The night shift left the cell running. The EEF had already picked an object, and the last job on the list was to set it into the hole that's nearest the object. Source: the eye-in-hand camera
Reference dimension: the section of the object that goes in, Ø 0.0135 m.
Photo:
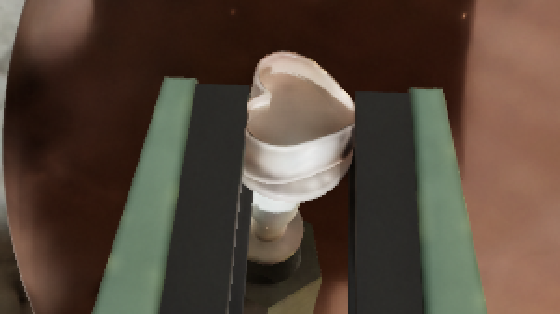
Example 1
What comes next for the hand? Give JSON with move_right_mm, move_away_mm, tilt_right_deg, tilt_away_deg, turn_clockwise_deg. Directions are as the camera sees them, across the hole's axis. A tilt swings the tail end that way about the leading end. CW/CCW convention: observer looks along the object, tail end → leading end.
{"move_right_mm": -0.1, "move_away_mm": -0.1, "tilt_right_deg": -1, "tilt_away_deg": 16, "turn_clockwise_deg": 0}
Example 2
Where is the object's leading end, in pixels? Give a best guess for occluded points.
[266, 230]
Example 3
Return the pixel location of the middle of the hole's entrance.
[261, 250]
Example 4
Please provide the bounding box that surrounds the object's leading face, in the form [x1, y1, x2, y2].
[229, 196, 302, 266]
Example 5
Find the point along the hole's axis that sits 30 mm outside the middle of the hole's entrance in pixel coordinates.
[285, 130]
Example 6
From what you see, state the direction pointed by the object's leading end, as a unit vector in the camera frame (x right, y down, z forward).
[-0.16, 0.67, 0.73]
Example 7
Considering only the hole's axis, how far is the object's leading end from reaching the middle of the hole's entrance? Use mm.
5 mm
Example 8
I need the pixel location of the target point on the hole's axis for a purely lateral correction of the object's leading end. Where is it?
[265, 230]
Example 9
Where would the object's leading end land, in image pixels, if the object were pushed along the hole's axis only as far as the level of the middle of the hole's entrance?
[262, 249]
